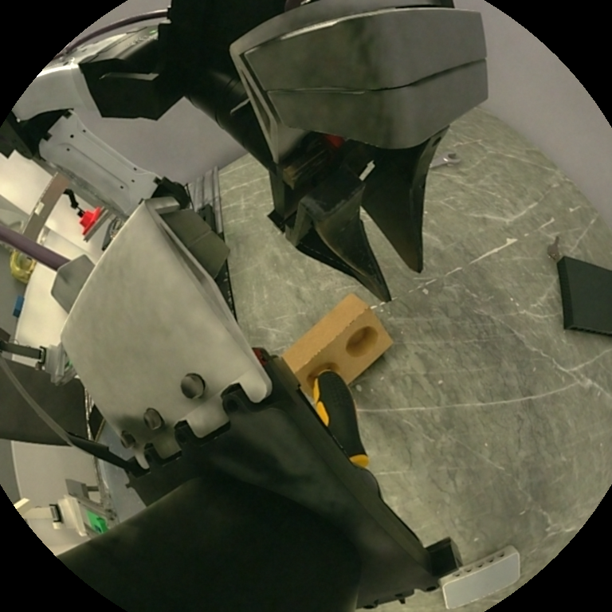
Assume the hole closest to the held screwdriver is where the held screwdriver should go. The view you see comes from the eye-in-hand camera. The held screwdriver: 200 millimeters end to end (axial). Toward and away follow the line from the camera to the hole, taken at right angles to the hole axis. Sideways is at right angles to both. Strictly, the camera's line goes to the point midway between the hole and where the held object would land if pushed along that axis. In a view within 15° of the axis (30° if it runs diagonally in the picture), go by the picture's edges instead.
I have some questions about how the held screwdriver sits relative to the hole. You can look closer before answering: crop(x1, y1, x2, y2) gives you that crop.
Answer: crop(270, 330, 420, 480)
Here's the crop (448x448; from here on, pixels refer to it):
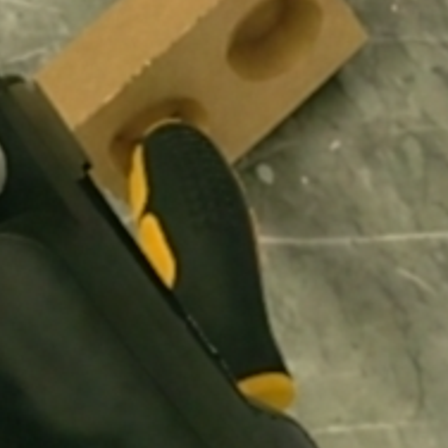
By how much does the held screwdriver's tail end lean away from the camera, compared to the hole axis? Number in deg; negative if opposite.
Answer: -6.2
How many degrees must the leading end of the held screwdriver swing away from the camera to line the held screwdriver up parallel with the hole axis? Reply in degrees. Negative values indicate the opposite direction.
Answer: -6.2
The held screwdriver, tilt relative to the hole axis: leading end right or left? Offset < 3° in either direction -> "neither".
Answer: Right
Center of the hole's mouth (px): x=160, y=139
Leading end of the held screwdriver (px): x=167, y=138
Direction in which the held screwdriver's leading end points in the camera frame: [-0.14, -0.39, 0.91]
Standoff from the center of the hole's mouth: 3.1 mm
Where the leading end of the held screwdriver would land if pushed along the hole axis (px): x=163, y=132
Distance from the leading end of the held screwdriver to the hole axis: 2.9 mm
